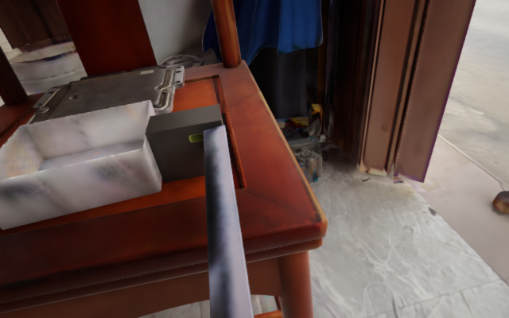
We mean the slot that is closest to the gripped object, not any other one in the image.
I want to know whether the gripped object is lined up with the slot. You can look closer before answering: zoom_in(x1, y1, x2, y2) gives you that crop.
zoom_in(160, 90, 260, 190)
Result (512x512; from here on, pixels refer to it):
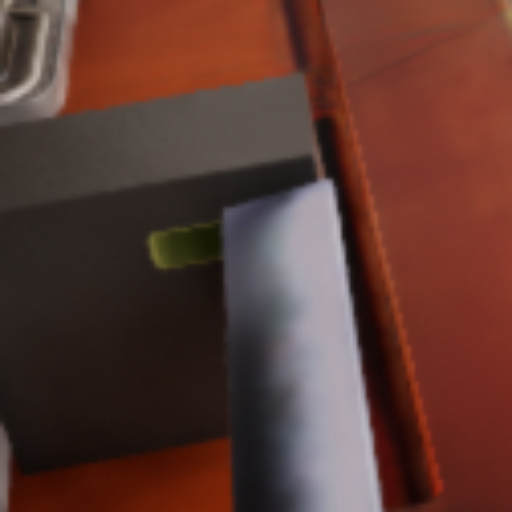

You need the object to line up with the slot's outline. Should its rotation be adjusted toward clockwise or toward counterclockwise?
It should be adjusted toward clockwise.

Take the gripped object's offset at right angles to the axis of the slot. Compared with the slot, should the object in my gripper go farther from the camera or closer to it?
It should go farther from the camera.

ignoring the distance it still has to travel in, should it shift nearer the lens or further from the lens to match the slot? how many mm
further from the lens, 9 mm

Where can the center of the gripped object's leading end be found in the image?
(277, 201)

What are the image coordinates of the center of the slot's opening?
(224, 239)

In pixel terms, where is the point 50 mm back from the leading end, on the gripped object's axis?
(294, 376)

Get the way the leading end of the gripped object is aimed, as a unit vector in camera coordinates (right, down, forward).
[-0.15, -0.59, 0.79]

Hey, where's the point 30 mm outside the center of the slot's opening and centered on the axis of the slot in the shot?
(227, 334)

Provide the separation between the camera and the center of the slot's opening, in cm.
28.3 cm

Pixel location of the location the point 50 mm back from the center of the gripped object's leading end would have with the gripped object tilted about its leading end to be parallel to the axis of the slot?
(292, 368)

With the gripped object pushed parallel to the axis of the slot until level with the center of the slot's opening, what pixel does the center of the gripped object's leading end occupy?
(277, 192)
